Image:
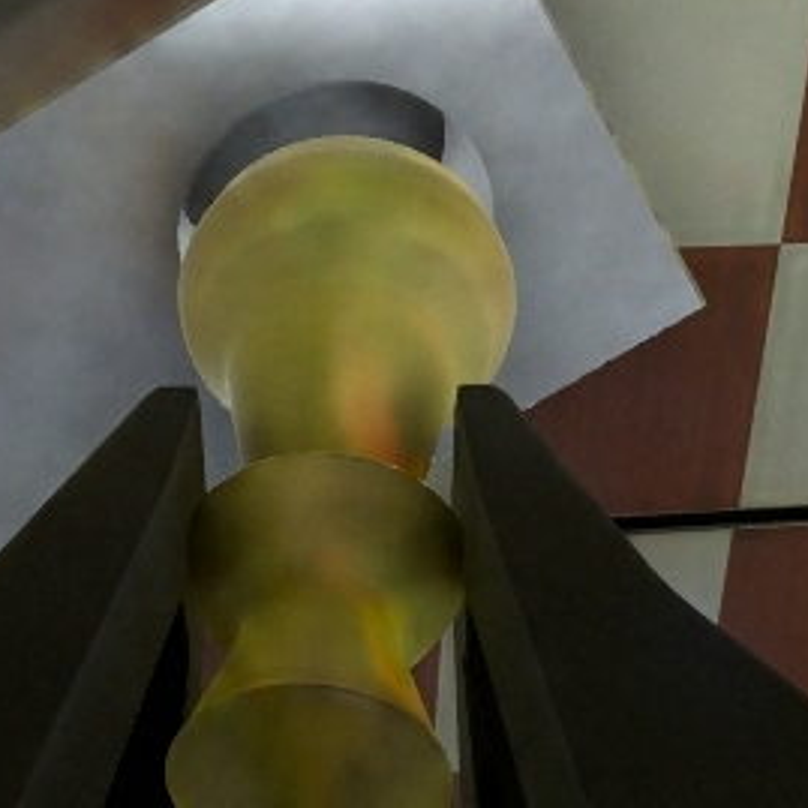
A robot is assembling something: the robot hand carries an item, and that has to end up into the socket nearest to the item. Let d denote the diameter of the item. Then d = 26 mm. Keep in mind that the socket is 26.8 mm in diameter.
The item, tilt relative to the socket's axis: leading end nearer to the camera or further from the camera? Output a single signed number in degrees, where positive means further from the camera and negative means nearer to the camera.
-5

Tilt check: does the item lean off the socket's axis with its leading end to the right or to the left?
Right

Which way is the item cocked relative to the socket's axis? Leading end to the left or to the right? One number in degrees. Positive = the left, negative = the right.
-14

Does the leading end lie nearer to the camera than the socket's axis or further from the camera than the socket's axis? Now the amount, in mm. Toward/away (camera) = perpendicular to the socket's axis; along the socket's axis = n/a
0.4 mm nearer

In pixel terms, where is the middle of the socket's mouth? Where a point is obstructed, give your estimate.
x=338, y=231

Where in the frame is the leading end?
x=349, y=266

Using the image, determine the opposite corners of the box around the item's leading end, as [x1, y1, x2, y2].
[195, 131, 503, 387]

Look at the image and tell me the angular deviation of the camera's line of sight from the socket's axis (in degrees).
26

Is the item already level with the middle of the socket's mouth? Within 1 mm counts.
No

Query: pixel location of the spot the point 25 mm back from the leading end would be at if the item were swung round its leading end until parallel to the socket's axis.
x=407, y=424

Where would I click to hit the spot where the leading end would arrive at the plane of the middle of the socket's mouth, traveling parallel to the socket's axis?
x=335, y=227

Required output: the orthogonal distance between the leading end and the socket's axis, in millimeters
0.4
